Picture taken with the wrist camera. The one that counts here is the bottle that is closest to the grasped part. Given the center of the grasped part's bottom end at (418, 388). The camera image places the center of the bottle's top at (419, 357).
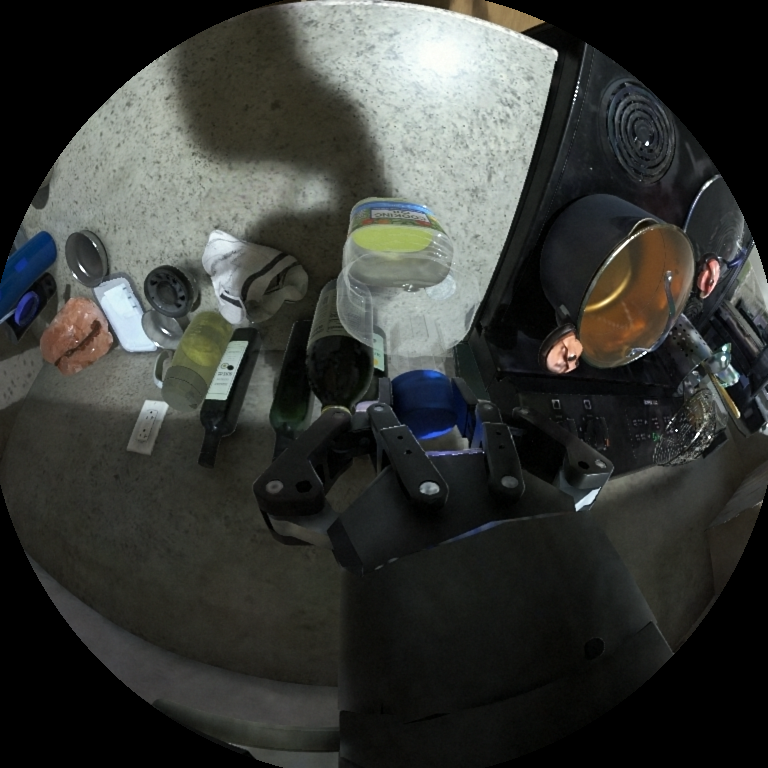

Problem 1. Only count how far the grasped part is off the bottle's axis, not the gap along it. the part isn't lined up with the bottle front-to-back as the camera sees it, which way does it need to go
forward, toward the camera
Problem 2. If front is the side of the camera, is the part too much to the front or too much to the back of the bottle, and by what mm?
Too much to the back, 13 mm.
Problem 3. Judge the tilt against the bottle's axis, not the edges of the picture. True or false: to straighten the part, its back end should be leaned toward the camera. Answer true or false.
true
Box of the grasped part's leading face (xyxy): [386, 368, 451, 405]
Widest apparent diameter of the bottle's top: 56 px
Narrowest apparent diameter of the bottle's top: 38 px
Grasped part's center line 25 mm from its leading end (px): (422, 423)
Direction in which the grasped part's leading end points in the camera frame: [-0.03, -0.81, 0.58]
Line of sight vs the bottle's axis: 47.3°
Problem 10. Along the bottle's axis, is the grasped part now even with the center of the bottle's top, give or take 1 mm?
No
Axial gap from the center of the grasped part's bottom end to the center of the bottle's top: 15 mm
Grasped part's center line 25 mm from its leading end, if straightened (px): (423, 422)
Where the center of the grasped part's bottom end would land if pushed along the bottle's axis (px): (416, 371)
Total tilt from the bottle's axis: 2.6°
